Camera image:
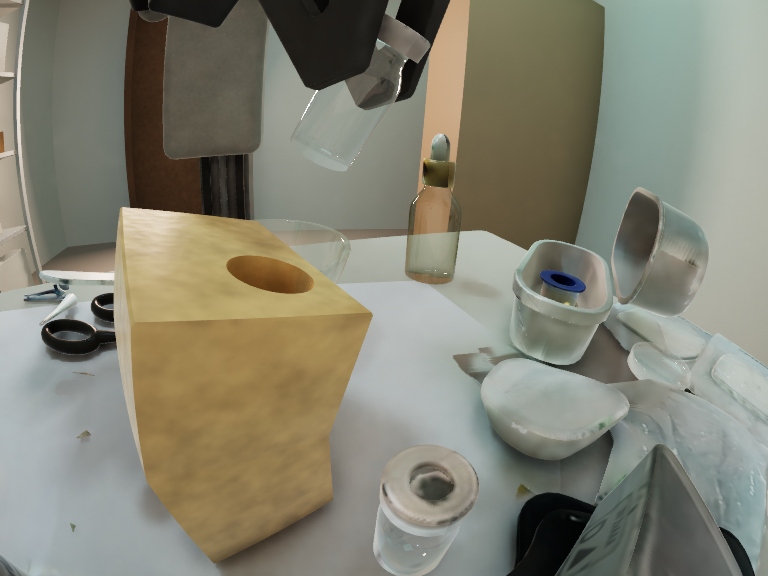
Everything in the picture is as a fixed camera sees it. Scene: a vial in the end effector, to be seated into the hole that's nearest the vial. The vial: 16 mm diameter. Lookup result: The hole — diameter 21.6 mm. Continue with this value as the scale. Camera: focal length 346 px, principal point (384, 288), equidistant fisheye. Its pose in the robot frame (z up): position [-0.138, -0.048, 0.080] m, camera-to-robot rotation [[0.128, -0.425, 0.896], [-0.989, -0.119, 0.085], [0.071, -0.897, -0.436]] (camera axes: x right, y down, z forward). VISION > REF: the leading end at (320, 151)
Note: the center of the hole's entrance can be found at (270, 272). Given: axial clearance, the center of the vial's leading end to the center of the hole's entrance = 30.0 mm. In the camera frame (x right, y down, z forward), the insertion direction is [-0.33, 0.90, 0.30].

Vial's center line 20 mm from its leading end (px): (366, 79)
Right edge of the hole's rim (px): (314, 283)
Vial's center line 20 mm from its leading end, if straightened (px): (348, 73)
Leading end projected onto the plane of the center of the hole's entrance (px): (286, 268)
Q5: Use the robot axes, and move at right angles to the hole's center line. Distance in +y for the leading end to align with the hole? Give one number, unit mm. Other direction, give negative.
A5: 1.2
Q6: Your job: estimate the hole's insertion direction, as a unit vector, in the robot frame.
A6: [-0.15, 0.24, -0.96]
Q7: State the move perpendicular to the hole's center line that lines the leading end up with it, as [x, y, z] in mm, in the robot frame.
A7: [-6.5, 1.2, 1.4]
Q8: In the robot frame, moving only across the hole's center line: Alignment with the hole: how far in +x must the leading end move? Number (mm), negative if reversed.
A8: -6.5
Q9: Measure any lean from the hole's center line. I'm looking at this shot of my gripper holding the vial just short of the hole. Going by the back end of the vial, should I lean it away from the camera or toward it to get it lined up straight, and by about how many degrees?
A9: Away from the camera, 22°
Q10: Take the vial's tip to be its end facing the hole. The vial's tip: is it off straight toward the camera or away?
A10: Away, by 22°.
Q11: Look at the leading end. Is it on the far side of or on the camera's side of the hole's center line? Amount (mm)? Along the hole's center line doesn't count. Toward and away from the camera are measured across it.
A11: 5.9 mm to the far side
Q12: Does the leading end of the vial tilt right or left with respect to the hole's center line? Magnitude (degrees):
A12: 11° left
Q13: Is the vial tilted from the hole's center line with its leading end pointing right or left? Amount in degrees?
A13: 11° left
